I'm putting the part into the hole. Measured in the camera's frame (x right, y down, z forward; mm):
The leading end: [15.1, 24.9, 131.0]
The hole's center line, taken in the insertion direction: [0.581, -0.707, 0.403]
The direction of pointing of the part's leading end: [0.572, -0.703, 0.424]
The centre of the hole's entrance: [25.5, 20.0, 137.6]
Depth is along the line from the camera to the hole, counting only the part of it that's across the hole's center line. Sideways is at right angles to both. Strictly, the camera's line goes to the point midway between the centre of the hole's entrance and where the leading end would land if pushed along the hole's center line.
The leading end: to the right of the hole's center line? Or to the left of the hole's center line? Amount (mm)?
4.4 mm left
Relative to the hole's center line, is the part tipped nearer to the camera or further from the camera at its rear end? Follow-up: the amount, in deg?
1° nearer
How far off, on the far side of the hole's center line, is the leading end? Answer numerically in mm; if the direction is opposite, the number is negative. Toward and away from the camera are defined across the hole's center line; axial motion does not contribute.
-2.9
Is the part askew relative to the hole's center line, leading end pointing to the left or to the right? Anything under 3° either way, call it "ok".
ok
